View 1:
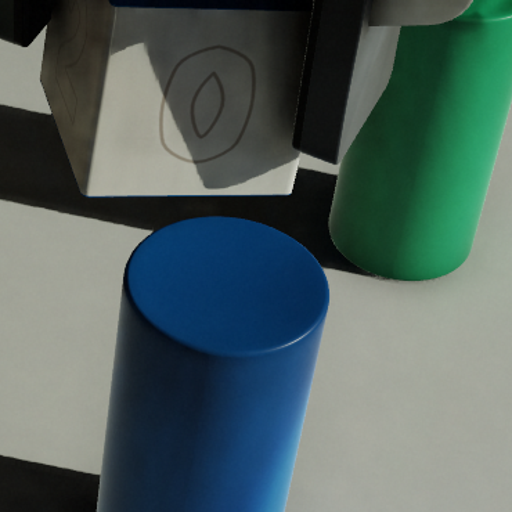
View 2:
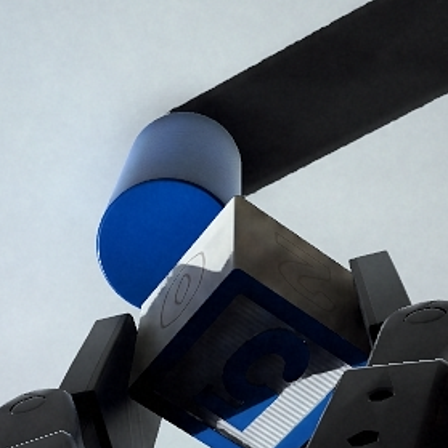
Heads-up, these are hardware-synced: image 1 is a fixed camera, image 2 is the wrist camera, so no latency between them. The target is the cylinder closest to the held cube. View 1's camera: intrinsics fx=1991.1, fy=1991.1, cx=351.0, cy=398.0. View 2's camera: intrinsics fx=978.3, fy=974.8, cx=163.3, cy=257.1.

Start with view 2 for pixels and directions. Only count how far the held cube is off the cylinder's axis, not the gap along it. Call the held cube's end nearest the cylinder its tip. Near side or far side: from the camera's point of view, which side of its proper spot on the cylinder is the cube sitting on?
Far side

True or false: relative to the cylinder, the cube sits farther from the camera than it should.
True

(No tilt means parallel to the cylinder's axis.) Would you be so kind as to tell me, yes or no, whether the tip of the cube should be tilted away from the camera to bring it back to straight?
Yes

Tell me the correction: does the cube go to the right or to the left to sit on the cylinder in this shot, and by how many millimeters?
To the left, 17 millimeters

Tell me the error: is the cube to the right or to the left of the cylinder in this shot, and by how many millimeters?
To the right, 17 millimeters
